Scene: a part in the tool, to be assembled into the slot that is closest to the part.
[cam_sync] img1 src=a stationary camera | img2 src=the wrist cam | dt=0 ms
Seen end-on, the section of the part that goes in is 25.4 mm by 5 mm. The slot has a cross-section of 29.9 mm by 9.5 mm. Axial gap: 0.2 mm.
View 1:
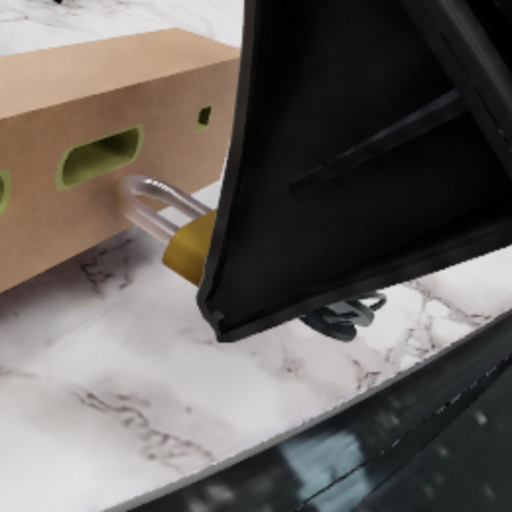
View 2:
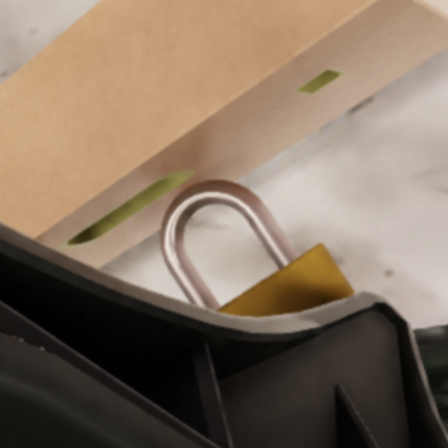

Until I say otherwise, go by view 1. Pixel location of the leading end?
(119, 179)

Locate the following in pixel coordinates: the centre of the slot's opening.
(102, 155)

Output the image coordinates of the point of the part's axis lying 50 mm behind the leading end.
(286, 286)

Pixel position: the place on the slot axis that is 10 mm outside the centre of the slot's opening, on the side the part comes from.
(135, 171)

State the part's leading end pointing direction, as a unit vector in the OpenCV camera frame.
[-0.82, -0.47, 0.33]

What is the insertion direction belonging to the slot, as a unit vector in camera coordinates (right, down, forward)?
[-0.84, -0.33, 0.43]

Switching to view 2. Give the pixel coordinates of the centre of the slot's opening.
(125, 211)

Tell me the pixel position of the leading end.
(184, 189)

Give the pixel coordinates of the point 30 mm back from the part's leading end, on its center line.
(265, 311)

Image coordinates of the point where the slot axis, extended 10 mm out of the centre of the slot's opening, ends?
(146, 256)

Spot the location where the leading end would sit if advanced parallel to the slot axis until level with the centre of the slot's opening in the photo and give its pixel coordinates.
(183, 188)

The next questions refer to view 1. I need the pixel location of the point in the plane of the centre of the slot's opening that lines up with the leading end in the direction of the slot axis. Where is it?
(118, 179)

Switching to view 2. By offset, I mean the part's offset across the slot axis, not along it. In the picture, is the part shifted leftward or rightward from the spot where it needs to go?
It's shifted rightward.

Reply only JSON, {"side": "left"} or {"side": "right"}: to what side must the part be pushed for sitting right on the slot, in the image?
{"side": "left"}

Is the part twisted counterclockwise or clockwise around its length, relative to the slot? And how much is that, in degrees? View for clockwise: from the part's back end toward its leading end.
clockwise, 8.2°

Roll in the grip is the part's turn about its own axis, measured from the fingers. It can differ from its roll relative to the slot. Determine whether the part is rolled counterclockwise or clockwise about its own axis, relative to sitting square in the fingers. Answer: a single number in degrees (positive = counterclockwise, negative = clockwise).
-8.9

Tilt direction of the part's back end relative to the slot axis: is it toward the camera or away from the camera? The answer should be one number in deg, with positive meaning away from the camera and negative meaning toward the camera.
6.3

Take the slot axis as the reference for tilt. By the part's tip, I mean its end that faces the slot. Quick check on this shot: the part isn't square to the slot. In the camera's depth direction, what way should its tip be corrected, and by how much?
Away from the camera, 6.3°

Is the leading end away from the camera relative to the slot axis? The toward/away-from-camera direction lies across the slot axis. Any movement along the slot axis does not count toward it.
yes

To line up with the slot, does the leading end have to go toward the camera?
yes

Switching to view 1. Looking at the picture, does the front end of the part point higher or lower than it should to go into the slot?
higher

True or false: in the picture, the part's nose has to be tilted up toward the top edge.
False
